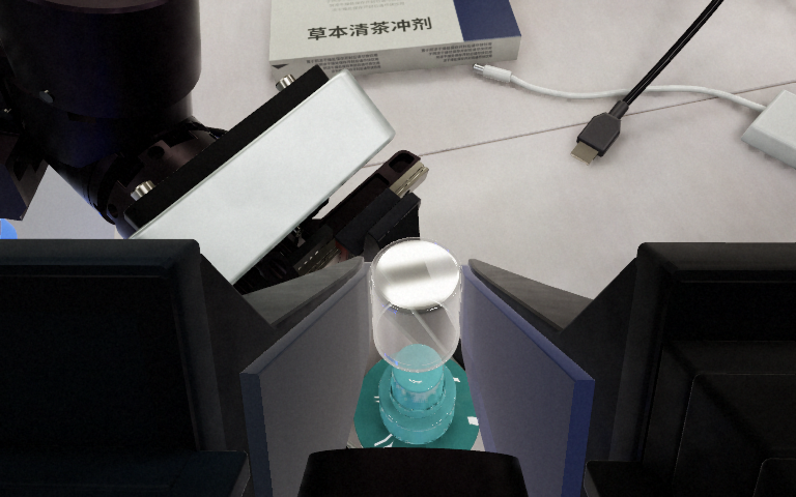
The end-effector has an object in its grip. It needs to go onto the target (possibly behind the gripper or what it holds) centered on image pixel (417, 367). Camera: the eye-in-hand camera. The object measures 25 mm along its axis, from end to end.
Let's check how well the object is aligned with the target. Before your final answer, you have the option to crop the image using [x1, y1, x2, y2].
[290, 240, 520, 470]
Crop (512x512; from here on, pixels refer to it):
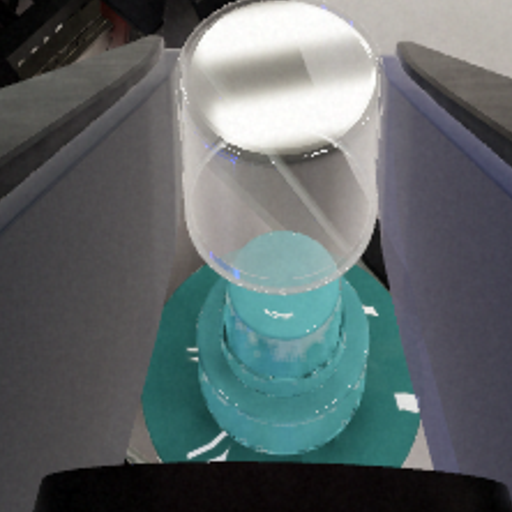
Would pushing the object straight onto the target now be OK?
No. Swing the object's rear end 7 degrees to the near side, pivoting on its leading end. Then push it straight on.
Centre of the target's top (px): [283, 282]
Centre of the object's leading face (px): [280, 205]
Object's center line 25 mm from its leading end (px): [280, 72]
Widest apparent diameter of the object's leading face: 190 px
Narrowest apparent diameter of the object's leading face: 169 px
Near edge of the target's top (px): [284, 340]
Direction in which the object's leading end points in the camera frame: [0.03, 0.61, 0.79]
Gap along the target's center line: 26.6 mm
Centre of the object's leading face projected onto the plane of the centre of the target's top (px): [281, 283]
